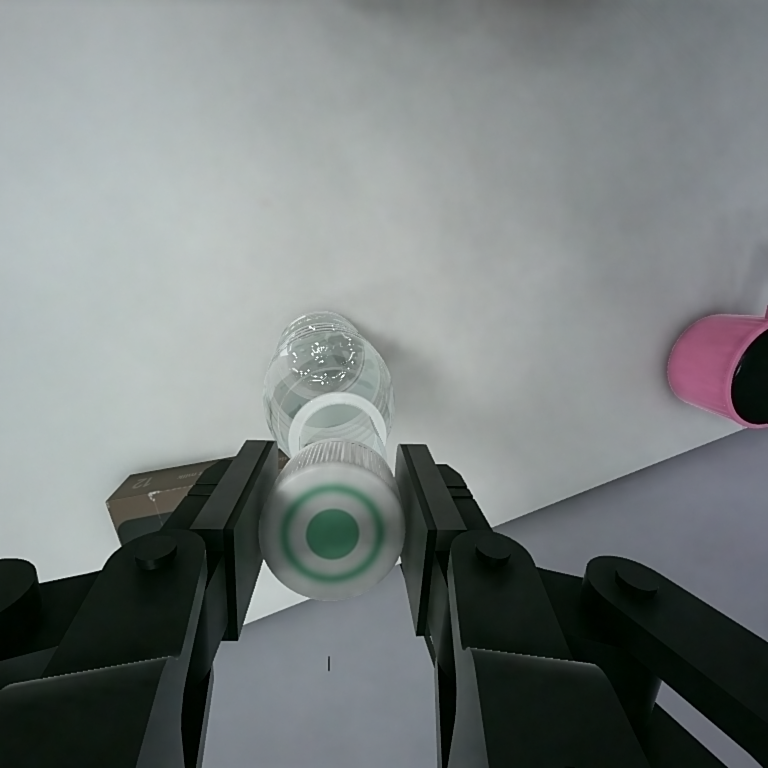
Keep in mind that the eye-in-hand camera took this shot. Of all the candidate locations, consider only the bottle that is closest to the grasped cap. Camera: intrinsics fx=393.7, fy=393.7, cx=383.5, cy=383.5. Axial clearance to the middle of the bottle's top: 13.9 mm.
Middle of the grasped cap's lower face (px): (337, 496)
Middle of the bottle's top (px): (344, 464)
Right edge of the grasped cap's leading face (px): (395, 484)
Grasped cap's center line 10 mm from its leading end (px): (335, 513)
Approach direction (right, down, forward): [-0.20, -0.26, 0.94]
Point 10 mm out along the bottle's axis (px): (347, 482)
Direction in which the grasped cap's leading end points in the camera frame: [-0.08, -0.11, 0.99]
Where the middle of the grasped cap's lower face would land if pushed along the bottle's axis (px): (333, 470)
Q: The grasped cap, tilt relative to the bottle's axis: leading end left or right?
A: Right
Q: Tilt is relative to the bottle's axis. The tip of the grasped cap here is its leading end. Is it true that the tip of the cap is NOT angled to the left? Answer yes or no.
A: yes
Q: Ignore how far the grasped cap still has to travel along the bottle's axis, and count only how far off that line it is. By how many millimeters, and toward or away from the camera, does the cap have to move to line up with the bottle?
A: 1 mm toward the camera.
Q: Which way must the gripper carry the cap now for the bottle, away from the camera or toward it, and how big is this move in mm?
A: Toward the camera, 1 mm.
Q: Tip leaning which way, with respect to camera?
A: Away from the camera.
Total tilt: 11°
